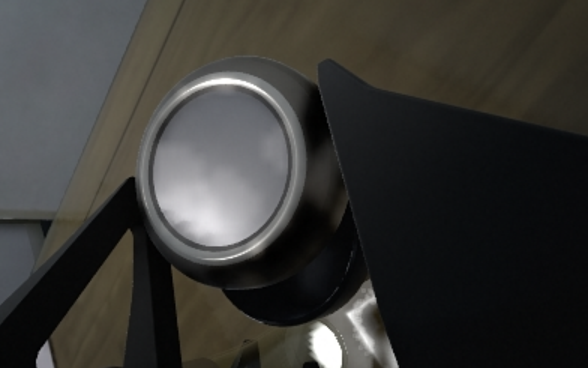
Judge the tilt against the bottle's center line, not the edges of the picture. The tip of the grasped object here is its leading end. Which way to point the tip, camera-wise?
Toward the camera.
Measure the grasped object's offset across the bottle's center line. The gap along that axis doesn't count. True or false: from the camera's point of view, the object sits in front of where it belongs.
False
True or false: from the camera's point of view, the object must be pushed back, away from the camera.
False
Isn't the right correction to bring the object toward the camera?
Yes
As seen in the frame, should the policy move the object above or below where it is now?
Below
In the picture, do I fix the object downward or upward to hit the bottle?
Fix it downward in the picture.
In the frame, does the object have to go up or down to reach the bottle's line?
It has to go down in the frame.
